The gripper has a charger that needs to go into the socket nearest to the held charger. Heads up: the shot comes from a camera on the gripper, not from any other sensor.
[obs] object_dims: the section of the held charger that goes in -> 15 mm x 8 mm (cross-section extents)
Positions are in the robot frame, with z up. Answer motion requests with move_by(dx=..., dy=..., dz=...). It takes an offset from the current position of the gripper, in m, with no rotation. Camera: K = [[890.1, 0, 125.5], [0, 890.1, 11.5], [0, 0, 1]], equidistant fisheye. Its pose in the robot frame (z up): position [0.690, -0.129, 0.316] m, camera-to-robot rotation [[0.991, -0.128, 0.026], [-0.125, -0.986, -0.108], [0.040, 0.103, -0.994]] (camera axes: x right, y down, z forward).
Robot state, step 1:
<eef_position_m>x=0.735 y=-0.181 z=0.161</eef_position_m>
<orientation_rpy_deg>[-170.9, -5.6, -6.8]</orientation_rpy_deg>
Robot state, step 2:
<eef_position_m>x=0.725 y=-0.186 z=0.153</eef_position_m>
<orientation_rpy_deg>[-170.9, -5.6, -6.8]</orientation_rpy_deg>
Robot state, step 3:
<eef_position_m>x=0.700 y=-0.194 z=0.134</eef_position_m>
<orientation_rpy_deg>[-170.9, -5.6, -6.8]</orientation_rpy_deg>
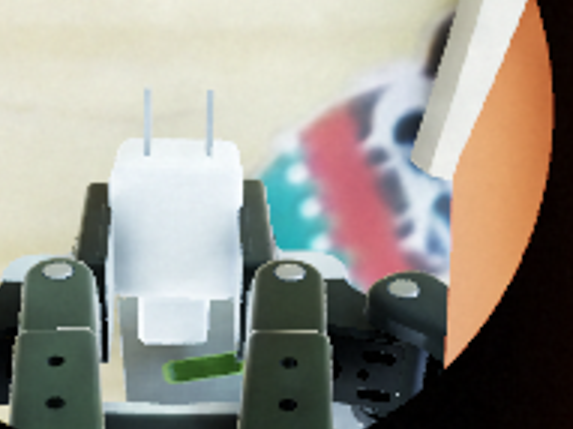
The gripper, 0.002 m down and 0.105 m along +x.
move_by(dx=0.105, dy=0.000, dz=-0.002)

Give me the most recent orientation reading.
[-170.9, -5.6, -6.8]

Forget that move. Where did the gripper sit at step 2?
x=0.725 y=-0.186 z=0.153

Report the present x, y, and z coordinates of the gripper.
x=0.700 y=-0.194 z=0.134
